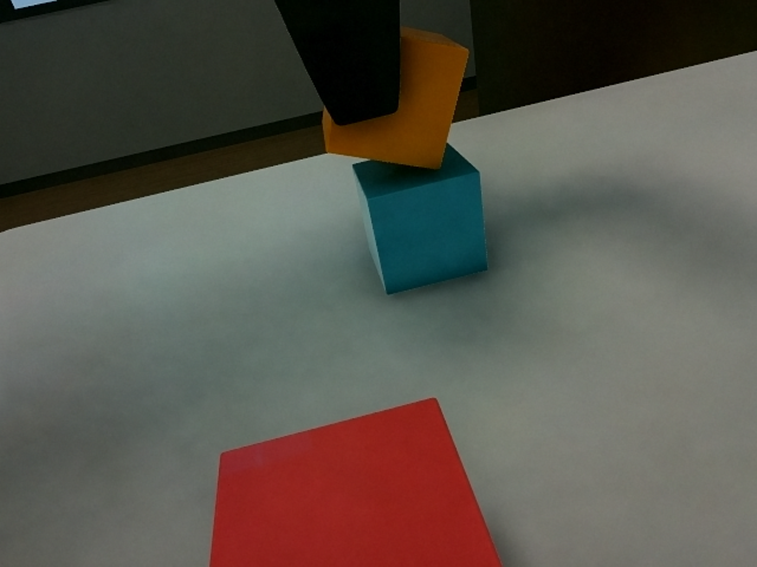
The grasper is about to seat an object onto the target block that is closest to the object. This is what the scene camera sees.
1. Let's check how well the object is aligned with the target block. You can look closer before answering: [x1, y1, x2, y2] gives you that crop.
[190, 0, 520, 330]
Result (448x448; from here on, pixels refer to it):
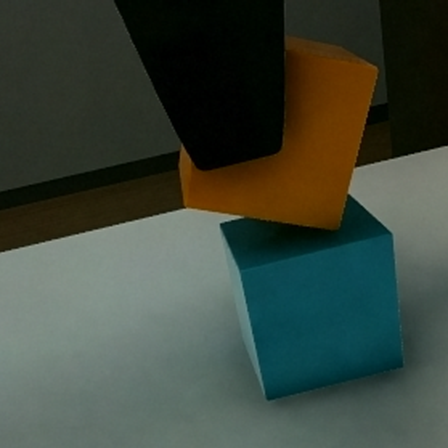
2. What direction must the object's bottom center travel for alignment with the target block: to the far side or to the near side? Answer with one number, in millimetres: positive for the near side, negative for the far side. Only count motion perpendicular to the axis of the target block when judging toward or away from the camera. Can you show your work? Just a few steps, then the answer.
Bottom at (253, 197), target block at (298, 226)
Gap along the axis ≈ 8.8 mm
Pushed straight on, it lands at (259, 227)
Its miss has a component of 6.4 px to the far side
Scale that way ≈ 1.2 px/mm
Offset = 6.4 / 1.2 = 5.3 mm
=> 5.3
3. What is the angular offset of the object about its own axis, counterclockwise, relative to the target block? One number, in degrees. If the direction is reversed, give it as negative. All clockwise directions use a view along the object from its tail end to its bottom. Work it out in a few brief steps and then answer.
Across its bottom, its midline runs from (180, 185) to (323, 208)
Matched to the target block, that would run from (181, 186) to (322, 206)
So it's rolled about 3° clockwise
=> -3
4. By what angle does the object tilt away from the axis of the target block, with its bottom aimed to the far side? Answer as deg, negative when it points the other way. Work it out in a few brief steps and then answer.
If it were straight, the object would be seen about 73° from end-on
It's seen about 75° from end-on
Its tail end leans 75 - 73 = 2° to the far side, so its bottom points to the near side
=> -2
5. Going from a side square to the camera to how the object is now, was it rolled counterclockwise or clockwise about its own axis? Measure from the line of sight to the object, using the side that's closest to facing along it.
counterclockwise
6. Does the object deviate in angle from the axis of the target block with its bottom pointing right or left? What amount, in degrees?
left, 21°
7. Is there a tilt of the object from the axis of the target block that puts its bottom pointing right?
no
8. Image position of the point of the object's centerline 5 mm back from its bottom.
(256, 179)
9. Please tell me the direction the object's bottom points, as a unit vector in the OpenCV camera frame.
[-0.19, 0.85, 0.48]
